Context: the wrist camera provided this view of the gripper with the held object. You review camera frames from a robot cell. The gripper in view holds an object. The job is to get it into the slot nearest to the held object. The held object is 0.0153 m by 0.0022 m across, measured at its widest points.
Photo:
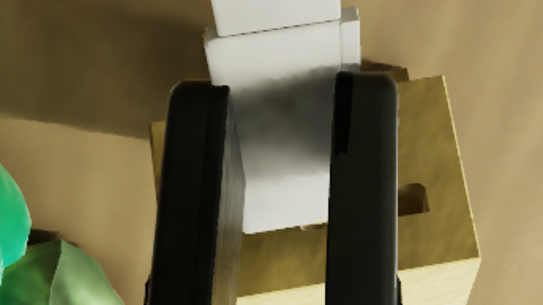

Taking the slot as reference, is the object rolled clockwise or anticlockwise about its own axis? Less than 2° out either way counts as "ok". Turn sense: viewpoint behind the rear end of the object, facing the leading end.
ok
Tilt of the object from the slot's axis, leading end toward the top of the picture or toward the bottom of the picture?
down
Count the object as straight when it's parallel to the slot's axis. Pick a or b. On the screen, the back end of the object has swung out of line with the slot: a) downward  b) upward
b
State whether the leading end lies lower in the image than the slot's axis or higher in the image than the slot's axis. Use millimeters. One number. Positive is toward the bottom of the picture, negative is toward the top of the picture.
3.2
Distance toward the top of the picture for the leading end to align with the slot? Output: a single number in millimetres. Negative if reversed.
3.2
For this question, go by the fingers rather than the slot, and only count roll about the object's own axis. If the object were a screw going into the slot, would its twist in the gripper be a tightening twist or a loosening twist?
It would be a loosening twist of 11.1 degrees.
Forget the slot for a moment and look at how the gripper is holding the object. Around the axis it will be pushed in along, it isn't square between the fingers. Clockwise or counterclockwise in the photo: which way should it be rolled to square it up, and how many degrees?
clockwise, 11.1 degrees
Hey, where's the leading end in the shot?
[301, 219]
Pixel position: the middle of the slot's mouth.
[362, 207]
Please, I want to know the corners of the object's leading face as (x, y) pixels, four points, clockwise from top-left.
[241, 221], [358, 203], [361, 218], [243, 236]
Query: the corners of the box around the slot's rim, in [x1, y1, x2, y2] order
[296, 181, 430, 233]
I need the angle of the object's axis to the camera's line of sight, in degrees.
25.8°
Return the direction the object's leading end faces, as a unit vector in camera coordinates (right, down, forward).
[0.02, 0.53, 0.85]
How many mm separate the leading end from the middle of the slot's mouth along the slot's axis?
Unclear from nearly end-on: about 0 to 15 mm. A look from the side would settle it.
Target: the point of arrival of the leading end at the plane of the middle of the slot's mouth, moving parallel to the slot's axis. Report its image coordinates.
[304, 231]
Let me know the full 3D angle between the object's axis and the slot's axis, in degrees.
11.5°
